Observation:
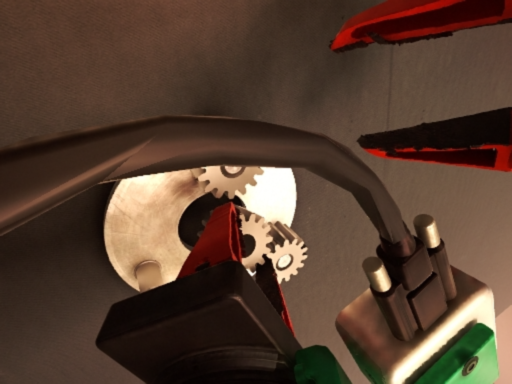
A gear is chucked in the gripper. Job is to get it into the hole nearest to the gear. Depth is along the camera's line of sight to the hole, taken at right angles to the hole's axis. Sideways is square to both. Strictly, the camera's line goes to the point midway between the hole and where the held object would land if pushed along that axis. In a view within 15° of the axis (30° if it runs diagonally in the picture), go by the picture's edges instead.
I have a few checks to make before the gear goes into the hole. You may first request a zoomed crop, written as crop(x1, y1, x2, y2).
crop(150, 150, 310, 310)
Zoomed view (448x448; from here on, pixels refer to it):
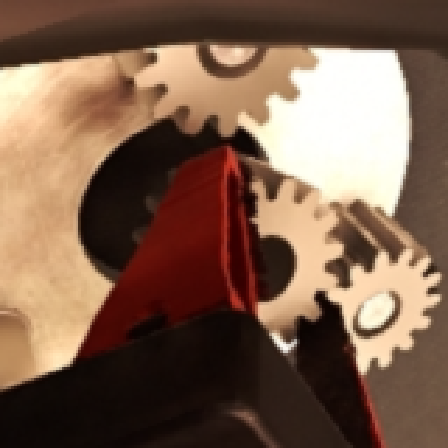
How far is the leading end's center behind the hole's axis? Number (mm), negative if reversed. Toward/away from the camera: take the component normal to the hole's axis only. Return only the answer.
5
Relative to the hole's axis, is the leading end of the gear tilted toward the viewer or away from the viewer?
away
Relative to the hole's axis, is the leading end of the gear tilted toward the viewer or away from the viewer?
away
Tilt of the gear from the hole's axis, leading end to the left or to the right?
left
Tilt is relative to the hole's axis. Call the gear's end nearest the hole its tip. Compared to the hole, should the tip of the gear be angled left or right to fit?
Right.
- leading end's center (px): (213, 233)
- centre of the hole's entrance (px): (180, 207)
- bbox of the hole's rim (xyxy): [80, 115, 271, 291]
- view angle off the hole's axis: 38 degrees
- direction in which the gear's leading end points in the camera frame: [-0.54, -0.19, 0.82]
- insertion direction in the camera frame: [-0.45, -0.43, 0.78]
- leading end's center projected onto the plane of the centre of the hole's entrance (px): (199, 213)
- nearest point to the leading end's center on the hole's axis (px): (194, 227)
